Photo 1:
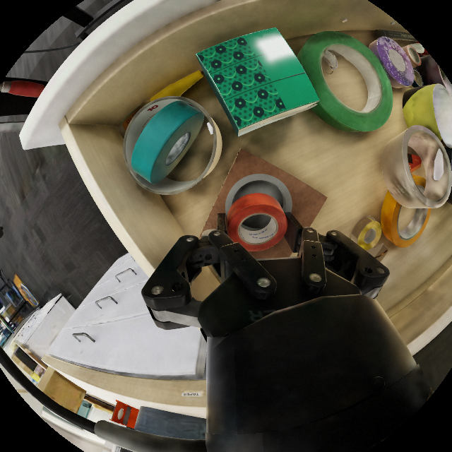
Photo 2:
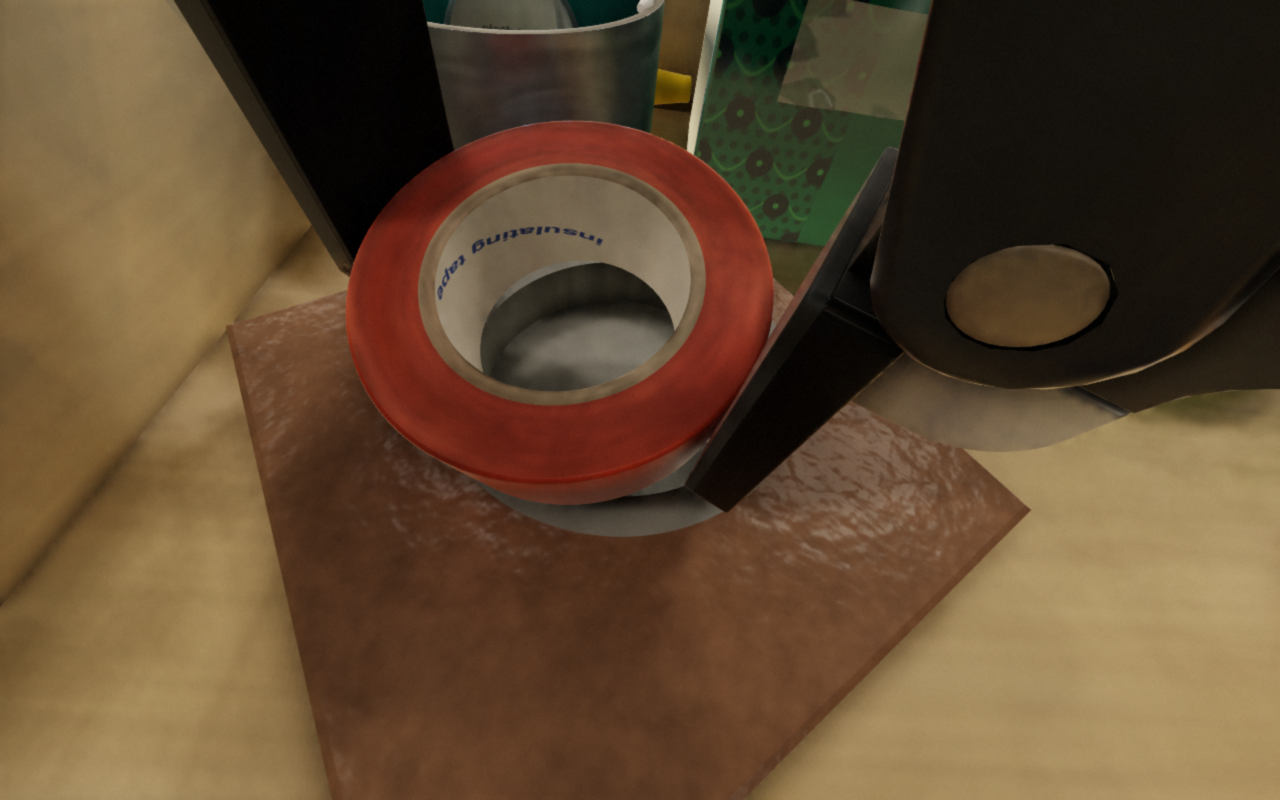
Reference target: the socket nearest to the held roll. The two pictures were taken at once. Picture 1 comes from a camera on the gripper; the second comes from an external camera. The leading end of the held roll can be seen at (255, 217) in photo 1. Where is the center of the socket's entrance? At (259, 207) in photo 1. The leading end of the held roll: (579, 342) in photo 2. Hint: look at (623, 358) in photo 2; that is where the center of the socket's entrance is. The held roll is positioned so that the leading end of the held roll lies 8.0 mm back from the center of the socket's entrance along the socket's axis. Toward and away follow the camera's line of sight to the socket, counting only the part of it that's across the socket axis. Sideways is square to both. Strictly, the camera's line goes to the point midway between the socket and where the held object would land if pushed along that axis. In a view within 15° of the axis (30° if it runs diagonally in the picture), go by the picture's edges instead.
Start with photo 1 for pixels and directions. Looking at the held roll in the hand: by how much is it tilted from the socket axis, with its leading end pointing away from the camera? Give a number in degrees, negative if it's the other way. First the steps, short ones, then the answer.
Leading end at (255, 217)
10 mm back along its center line: (256, 223)
If it were straight, that would be at (256, 221)
The difference has a component of 2.5 px further from the camera
At about 1.01 px/mm, that's 2.5 / 1.01 = 2.5 mm
Its rear end leans asin(2.5 / 10) = 14° that way, so its leading end points nearer to the camera
Answer: -14

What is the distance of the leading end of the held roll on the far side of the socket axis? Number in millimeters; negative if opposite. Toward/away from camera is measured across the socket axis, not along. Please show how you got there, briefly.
Photo 1: leading end at (255, 217), socket at (259, 207)
Photo 2: leading end at (579, 342), socket at (623, 358)
Let g be the gap along the axis, d the offset away from photo 1's camera, and s the offset to the right in photo 1
s ≈ -7.0 mm
In photo 1 it looks 7.1 mm out along the axis: 0.34 g + 0.94 d + 0.05 s = 7.1
In photo 2 it looks 1.9 mm out along the axis: 0.63 g - 0.77 d - 0.1 s = 1.9
Solving: g = 8.0 mm, d = 5.0 mm
Answer: 5.0
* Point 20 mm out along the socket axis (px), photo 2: (631, 274)
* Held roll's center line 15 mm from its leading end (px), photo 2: (566, 290)
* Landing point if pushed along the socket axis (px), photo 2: (579, 371)
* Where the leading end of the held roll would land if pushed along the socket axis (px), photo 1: (254, 214)

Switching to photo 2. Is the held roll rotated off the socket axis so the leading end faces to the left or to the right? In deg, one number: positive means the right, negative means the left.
4

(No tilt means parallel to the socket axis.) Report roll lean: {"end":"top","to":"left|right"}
{"end":"top","to":"left"}
